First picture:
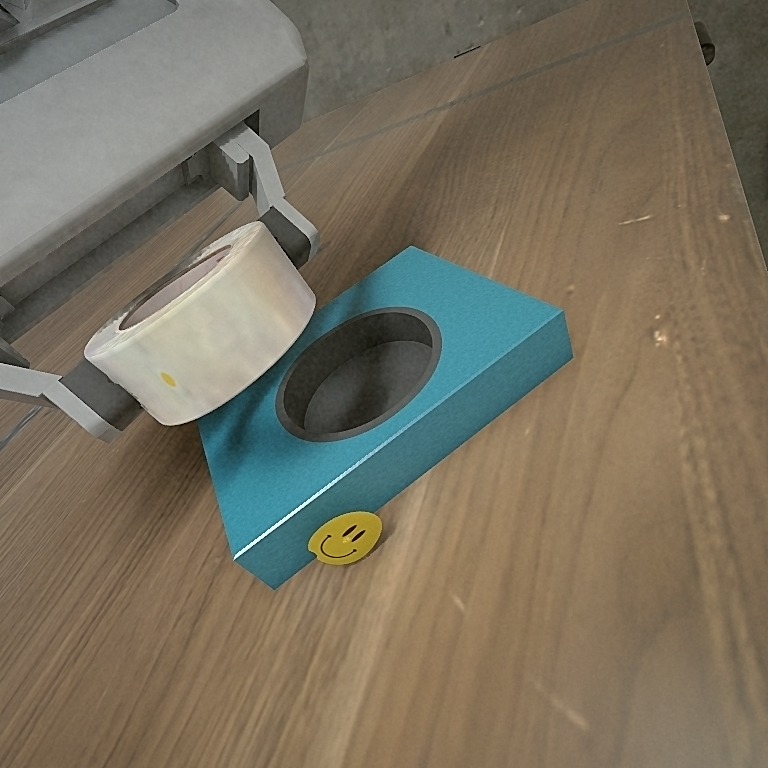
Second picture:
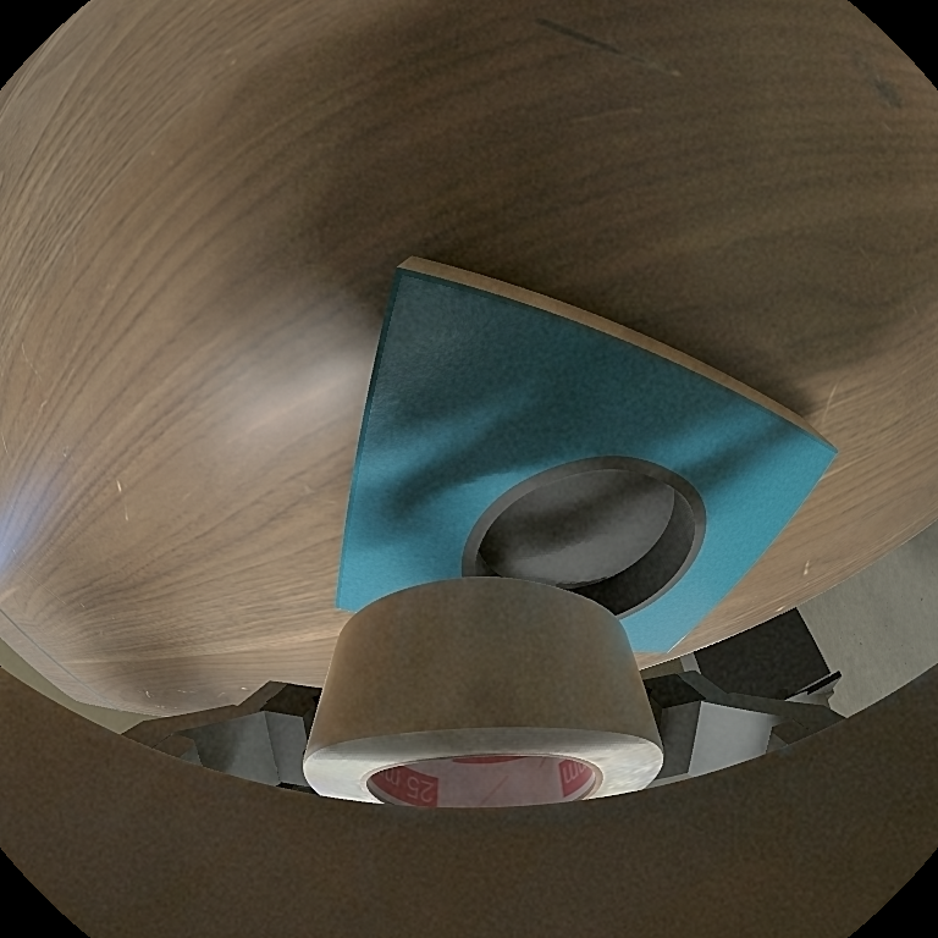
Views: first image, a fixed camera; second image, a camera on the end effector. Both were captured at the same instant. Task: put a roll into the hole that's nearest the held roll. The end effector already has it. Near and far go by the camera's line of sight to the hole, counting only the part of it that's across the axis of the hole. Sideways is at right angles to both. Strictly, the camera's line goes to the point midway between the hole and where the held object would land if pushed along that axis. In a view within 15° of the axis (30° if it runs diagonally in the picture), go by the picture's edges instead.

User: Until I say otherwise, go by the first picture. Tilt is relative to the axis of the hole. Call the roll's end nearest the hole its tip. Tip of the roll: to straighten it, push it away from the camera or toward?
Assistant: Away
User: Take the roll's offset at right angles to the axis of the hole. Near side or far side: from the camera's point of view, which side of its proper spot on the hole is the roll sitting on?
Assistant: Near side
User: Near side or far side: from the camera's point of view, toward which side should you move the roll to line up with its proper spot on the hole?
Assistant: Far side
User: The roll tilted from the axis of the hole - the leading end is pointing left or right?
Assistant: Right
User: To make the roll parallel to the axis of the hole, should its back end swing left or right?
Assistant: Right
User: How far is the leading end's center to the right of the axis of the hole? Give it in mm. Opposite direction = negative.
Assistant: -33
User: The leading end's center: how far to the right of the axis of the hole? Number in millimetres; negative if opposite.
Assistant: -33
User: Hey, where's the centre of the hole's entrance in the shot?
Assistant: (356, 366)
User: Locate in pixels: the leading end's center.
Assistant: (237, 351)
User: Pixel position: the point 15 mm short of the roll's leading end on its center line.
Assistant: (207, 317)
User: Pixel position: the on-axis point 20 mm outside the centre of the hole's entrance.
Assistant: (333, 330)
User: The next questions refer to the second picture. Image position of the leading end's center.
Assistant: (482, 682)
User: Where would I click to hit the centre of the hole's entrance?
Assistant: (589, 563)
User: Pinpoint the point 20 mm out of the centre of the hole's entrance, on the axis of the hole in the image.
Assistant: (604, 617)
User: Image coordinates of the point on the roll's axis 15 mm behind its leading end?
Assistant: (483, 739)
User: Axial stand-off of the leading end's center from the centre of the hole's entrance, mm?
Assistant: 39 mm
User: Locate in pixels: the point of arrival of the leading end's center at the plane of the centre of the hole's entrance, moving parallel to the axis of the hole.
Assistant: (478, 559)
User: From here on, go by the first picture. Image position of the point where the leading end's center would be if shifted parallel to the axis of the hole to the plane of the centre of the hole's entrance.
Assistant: (296, 422)
